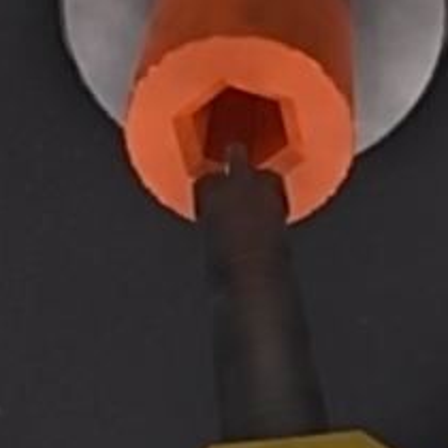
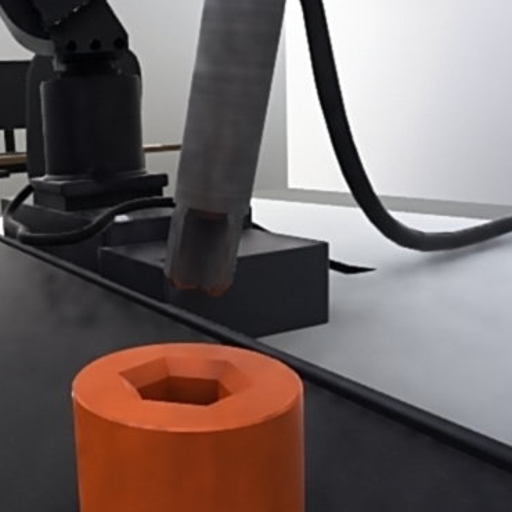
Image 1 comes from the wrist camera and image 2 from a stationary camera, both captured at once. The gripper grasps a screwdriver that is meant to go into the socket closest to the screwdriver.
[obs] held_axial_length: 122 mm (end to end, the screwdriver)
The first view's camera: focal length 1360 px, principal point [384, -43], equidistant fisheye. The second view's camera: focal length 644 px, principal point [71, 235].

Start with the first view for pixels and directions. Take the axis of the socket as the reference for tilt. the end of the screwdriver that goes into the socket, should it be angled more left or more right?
right
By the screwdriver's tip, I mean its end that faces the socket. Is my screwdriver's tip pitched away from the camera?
Yes.
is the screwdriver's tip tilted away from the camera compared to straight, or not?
yes
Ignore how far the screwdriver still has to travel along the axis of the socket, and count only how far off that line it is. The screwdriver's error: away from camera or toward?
Toward the camera.
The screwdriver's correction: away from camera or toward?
Away from the camera.
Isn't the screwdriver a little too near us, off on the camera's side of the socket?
Yes
